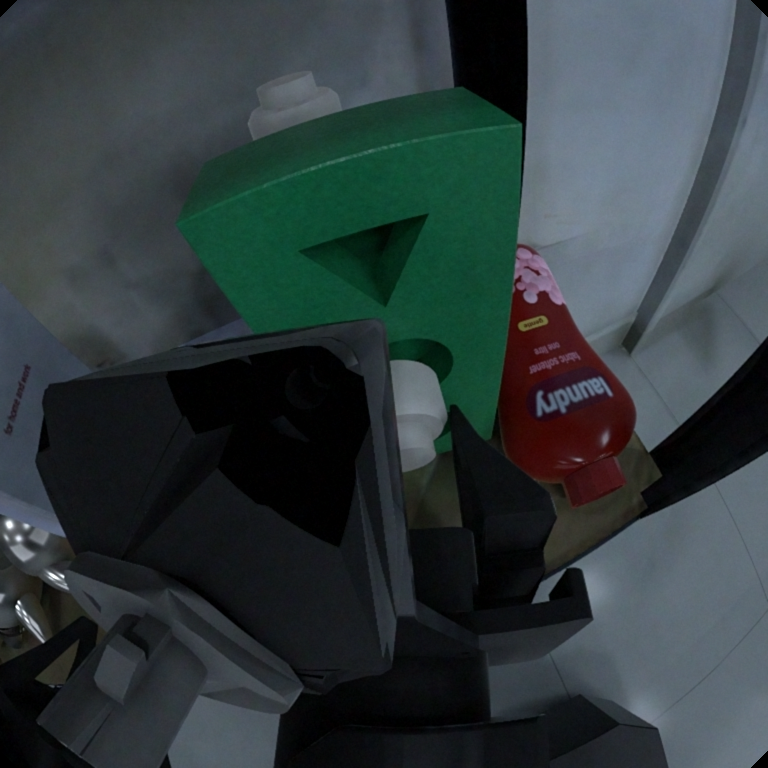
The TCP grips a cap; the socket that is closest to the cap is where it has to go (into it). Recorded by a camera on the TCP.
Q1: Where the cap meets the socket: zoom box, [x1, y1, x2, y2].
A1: [280, 290, 520, 530]
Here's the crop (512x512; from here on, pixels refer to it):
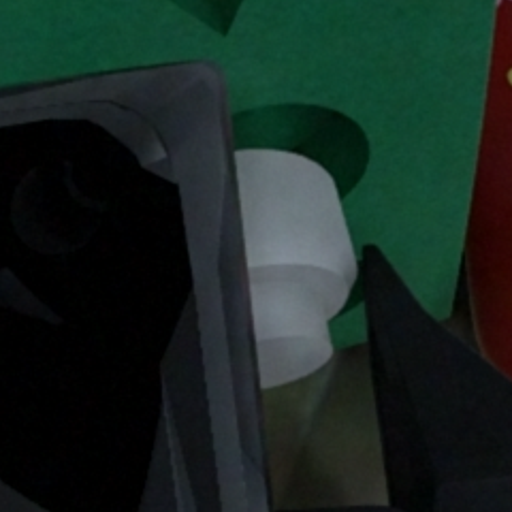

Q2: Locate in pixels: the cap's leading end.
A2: [232, 217]

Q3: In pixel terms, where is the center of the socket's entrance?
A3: [266, 177]

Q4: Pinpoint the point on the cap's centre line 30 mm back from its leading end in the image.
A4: [261, 350]

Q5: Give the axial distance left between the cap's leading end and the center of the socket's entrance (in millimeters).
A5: 6.7 mm

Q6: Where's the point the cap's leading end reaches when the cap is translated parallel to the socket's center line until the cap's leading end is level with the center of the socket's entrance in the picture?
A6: [225, 191]

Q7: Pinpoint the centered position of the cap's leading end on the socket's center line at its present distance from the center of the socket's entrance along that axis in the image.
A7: [273, 203]

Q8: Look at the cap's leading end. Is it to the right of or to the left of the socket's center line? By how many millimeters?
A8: Left, 9.0 mm

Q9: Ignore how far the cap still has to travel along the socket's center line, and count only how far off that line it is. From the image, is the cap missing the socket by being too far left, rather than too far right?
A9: Yes

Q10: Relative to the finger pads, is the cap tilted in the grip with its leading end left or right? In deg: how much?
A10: Left, 10°

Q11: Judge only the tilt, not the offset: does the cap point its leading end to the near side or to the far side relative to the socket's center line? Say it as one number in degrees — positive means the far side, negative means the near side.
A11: 0

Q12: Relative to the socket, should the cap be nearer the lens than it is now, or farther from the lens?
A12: Nearer
